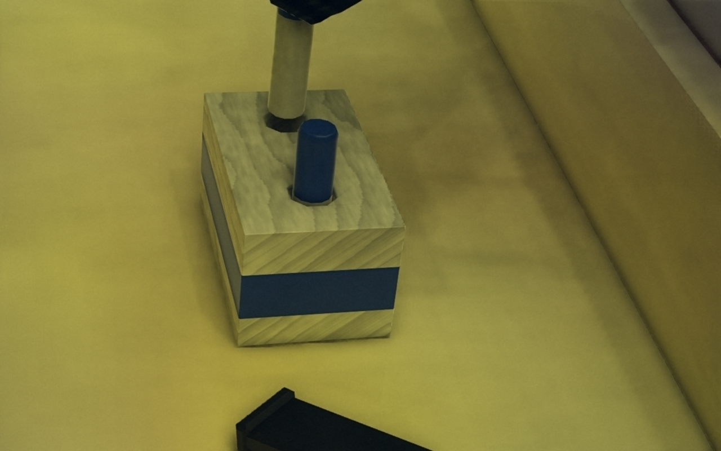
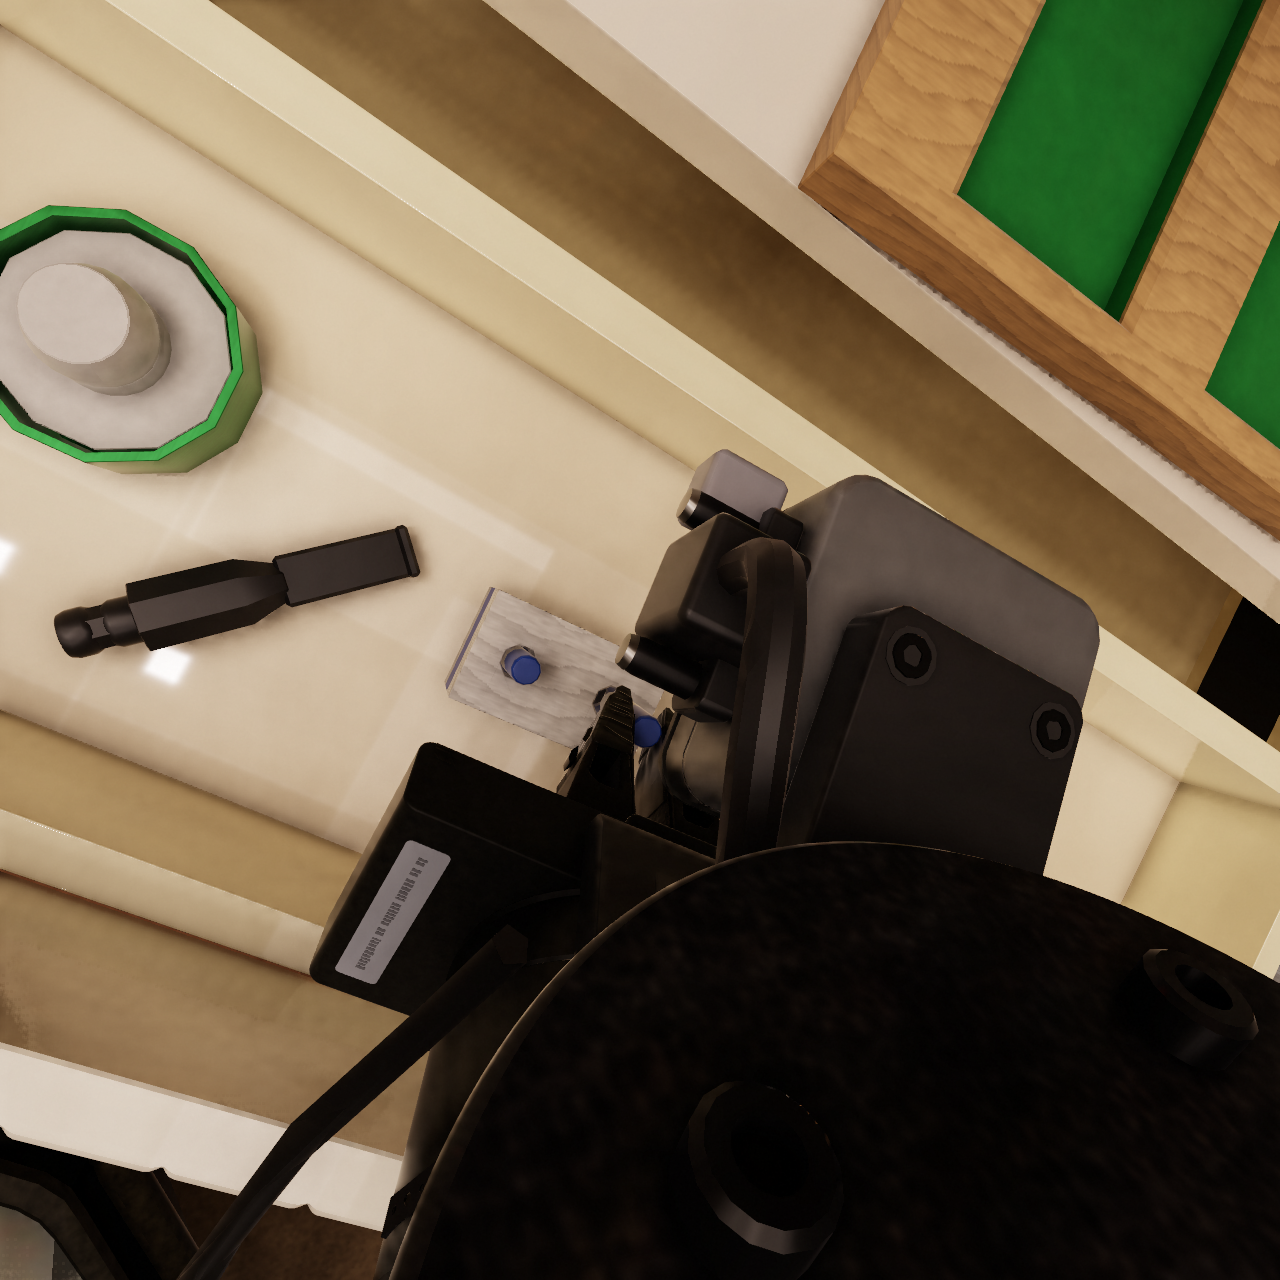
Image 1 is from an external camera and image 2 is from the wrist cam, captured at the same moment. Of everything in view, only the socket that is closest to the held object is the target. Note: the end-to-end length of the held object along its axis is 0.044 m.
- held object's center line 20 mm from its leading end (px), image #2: (627, 716)
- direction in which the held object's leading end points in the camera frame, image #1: [-0.12, 0.79, 0.60]
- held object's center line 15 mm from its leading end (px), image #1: (291, 55)

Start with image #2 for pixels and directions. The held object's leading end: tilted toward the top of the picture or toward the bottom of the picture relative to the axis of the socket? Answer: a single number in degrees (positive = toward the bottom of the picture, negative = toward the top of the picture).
1.0
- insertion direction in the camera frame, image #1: [-0.10, 0.82, 0.56]

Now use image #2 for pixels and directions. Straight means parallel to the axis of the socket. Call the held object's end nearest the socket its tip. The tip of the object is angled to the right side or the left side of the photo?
It is angled to the right side.

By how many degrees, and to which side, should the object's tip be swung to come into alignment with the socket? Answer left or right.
3.1 degrees, left
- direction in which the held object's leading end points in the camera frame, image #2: [-0.23, -0.08, 0.97]
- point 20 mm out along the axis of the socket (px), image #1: (292, 46)
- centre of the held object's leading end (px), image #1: (285, 109)
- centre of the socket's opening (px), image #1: (286, 120)
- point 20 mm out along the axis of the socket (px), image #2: (626, 715)
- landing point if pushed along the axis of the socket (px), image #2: (611, 703)
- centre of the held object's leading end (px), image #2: (613, 705)
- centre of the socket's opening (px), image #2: (609, 703)

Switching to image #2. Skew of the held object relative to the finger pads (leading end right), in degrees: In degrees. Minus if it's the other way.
0.2
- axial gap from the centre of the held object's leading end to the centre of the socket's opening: 2.9 mm
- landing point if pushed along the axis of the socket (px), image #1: (285, 119)
